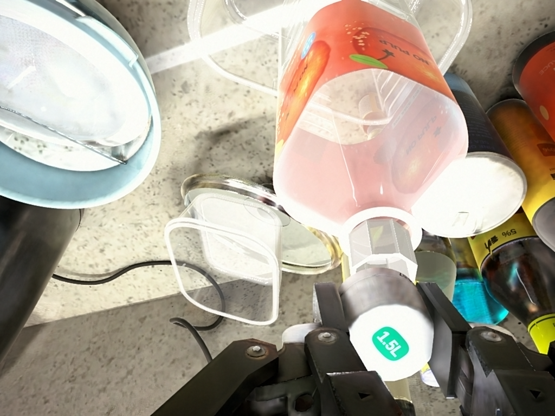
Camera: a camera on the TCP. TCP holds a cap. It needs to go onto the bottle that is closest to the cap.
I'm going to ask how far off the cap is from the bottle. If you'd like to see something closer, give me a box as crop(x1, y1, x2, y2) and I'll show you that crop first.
crop(240, 180, 460, 400)
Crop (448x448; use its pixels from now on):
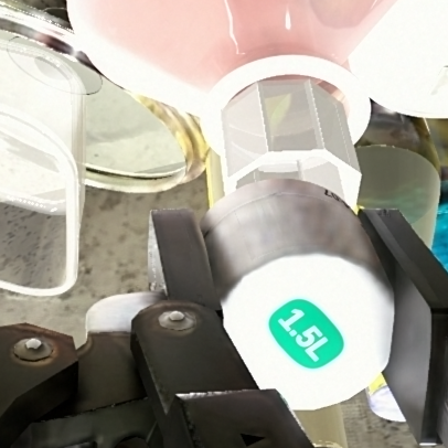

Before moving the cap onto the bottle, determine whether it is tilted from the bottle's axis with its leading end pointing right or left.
left

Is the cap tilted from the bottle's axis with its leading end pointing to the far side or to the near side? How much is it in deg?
far side, 23 deg

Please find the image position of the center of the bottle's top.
(292, 193)

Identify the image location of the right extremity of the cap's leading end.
(367, 240)

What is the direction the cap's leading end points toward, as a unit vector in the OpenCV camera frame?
[0.00, -0.32, 0.95]

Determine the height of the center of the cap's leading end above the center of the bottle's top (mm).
13.6 mm

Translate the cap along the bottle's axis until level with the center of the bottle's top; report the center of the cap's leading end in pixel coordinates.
(267, 196)

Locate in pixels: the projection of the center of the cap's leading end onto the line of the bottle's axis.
(303, 255)

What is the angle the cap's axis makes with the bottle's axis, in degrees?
24 deg
